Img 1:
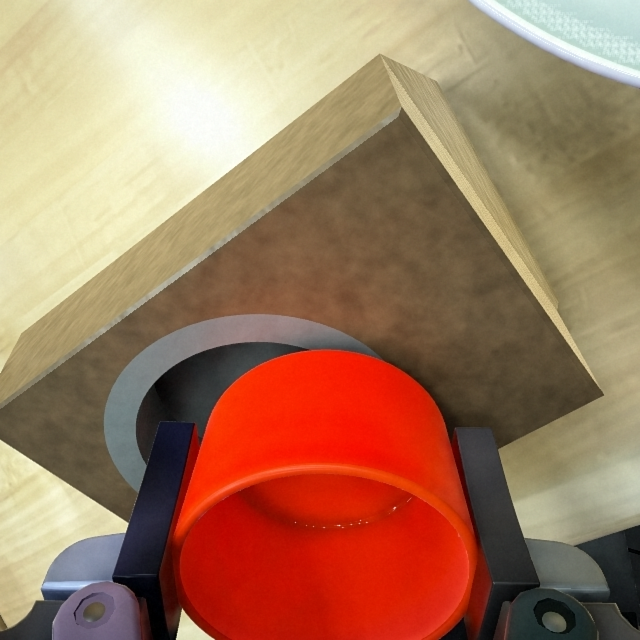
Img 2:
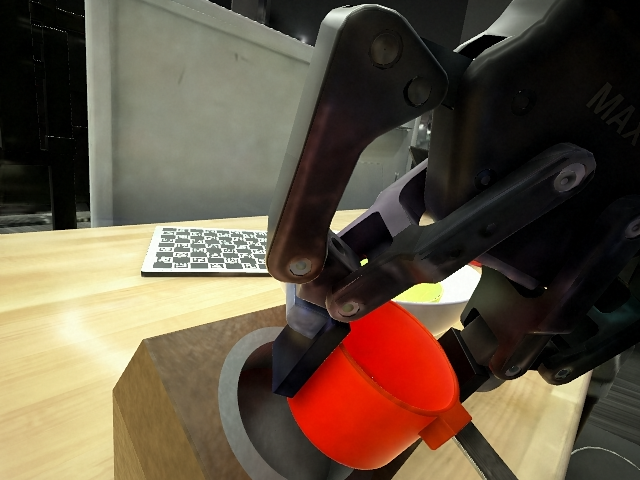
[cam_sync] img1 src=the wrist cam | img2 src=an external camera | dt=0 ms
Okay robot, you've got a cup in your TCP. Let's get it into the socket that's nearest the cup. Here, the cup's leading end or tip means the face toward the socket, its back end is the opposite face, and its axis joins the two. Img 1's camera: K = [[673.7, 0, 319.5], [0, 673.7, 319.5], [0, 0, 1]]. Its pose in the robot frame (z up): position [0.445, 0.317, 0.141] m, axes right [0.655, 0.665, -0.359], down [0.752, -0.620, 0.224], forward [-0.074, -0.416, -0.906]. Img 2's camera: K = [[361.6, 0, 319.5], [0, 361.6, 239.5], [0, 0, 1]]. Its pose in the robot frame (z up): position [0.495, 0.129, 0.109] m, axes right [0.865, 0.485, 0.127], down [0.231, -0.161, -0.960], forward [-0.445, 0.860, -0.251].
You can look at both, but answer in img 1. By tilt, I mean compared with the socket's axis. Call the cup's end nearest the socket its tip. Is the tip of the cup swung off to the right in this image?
Yes.
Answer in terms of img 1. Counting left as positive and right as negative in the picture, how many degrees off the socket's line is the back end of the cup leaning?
3°
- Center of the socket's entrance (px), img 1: (260, 438)
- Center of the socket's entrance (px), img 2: (304, 403)
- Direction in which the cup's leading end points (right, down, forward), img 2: [-0.50, 0.76, 0.41]
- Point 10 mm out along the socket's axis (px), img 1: (258, 473)
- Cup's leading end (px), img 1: (325, 441)
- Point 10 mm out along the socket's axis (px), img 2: (320, 389)
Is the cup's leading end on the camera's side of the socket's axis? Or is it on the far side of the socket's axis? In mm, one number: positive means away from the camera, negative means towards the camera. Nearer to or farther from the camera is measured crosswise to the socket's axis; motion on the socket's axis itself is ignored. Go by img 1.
-3
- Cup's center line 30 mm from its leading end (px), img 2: (386, 352)
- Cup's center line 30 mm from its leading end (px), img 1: (323, 556)
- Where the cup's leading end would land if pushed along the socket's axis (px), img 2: (335, 406)
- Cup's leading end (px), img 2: (341, 402)
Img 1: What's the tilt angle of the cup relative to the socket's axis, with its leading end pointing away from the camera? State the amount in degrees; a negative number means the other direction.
+4
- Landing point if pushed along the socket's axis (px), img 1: (325, 429)
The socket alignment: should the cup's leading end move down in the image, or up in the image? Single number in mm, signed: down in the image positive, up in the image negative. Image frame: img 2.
-8
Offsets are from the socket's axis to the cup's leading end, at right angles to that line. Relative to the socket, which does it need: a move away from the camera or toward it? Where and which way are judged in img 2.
toward
